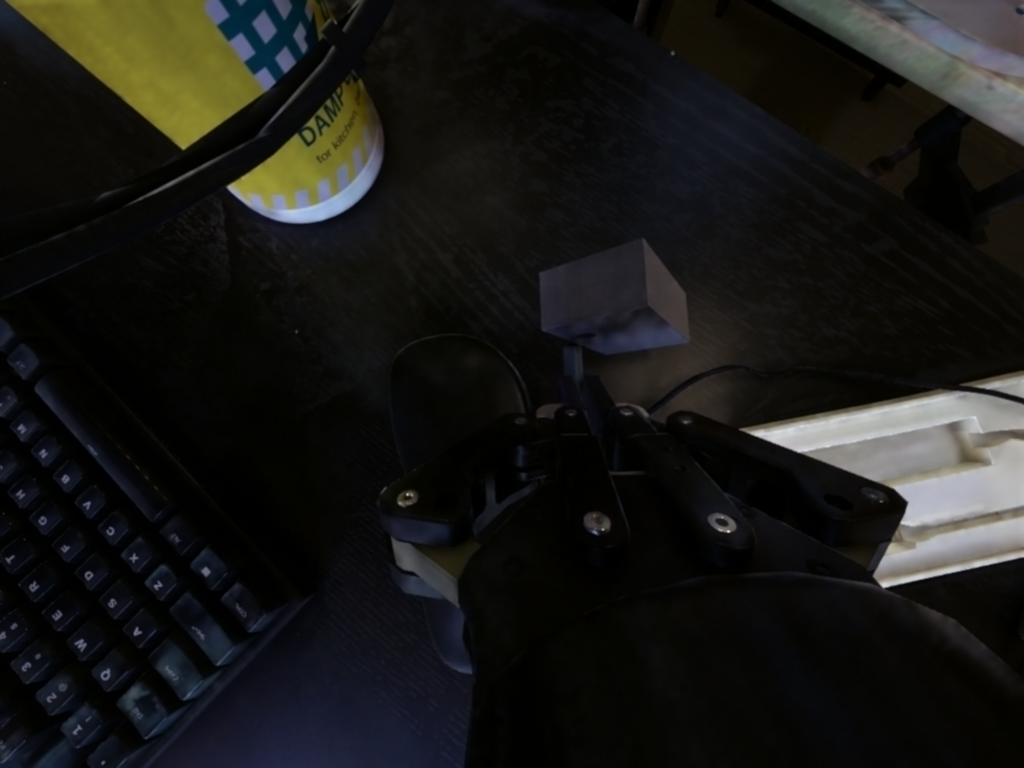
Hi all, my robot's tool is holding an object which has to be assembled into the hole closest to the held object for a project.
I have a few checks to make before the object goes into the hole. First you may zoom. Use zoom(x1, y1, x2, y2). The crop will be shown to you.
zoom(520, 300, 620, 400)
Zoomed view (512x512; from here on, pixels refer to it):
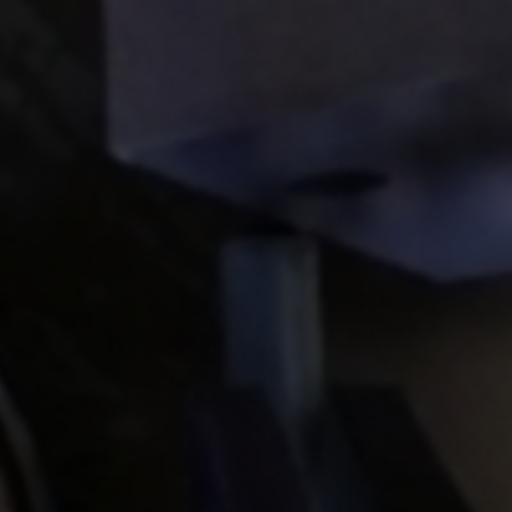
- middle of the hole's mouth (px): (337, 184)
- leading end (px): (266, 227)
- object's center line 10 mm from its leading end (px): (271, 327)
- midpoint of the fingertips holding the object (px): (288, 481)
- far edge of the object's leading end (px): (267, 236)
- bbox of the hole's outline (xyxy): [284, 170, 390, 197]
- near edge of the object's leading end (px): (265, 218)
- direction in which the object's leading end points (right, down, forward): [-0.03, -0.99, 0.11]
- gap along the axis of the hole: 3.0 mm
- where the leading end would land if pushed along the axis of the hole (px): (265, 197)
